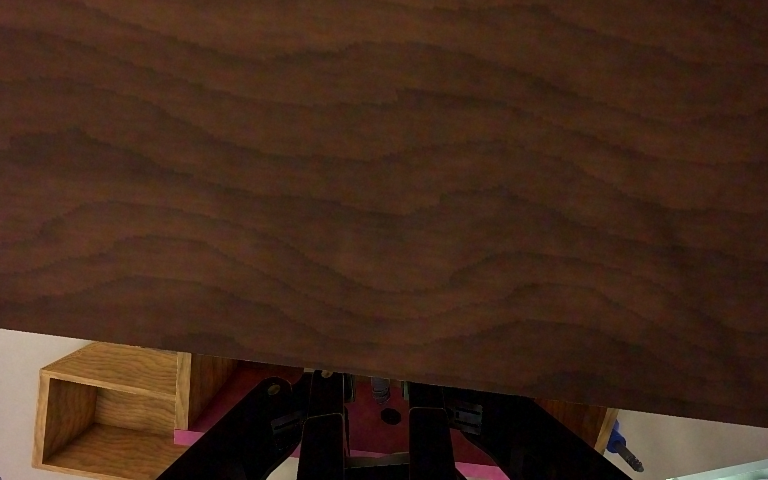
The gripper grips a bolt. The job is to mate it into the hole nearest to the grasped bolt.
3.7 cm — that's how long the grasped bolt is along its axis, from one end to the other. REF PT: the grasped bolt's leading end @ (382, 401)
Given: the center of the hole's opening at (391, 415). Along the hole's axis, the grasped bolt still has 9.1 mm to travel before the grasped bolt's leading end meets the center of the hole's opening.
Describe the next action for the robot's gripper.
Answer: Swing the bolt's rear end 13° to the right and 3° away from the viewer, pivoting on its leading end. Move the bolt 6.2 mm to the right and 3.2 mm away from the viewer. Then slide it straight in.
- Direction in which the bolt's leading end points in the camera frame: [0.06, 0.98, 0.18]
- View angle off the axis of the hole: 50°
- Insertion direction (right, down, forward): [-0.16, 0.97, 0.17]
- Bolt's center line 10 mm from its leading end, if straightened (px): (385, 385)
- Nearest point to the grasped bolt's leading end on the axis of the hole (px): (393, 400)
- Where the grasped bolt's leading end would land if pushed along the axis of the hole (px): (379, 416)
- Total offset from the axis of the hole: 7.0 mm
